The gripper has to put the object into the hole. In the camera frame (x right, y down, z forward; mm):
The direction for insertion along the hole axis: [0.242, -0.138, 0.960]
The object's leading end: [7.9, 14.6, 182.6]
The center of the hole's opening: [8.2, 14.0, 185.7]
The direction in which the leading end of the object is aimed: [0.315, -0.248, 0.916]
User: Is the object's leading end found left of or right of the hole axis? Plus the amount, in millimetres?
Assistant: Right, 0.5 mm
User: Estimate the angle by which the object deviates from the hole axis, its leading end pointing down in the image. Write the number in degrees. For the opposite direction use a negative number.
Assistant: -6.6
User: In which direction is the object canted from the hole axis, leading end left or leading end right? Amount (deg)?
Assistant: Right, 4.5°
